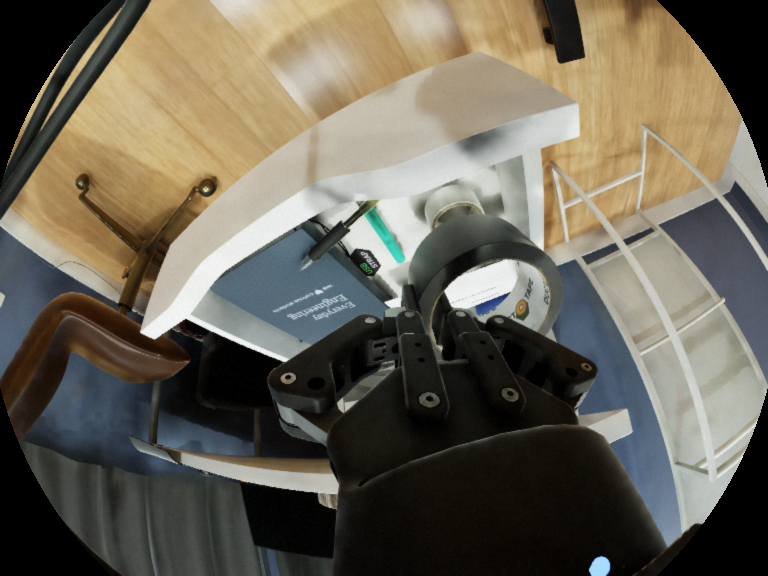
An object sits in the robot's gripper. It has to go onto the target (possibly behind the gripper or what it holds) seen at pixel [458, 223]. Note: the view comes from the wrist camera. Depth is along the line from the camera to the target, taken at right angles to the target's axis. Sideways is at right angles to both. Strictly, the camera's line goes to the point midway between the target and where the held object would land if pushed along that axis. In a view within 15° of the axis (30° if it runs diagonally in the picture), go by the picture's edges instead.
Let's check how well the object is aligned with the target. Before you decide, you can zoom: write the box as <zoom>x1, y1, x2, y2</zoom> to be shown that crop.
<zoom>380, 170, 600, 390</zoom>
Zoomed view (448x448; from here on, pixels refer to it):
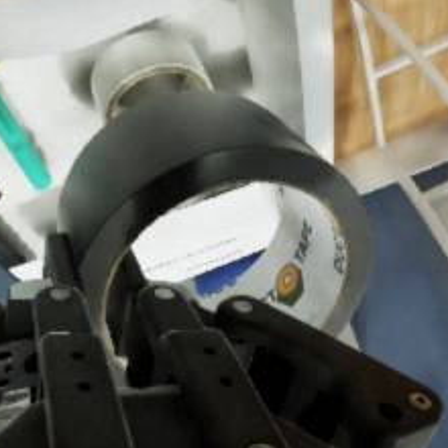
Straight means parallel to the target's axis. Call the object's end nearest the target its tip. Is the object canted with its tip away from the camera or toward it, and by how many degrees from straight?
Tip away from the camera, 24°
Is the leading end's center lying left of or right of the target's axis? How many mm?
Left, 4.4 mm
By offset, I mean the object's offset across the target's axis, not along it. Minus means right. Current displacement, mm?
4.4 mm
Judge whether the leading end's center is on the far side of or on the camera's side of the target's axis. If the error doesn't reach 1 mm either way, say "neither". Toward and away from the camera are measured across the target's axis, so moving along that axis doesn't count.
Far side
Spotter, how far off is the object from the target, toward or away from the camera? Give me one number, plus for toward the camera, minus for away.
-5.4 mm
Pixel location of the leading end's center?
(188, 215)
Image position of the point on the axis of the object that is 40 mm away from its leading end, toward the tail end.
(223, 281)
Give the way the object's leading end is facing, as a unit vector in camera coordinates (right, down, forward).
[-0.01, -0.54, 0.84]
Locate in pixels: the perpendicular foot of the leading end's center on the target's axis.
(197, 204)
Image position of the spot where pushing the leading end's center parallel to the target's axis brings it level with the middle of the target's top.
(152, 121)
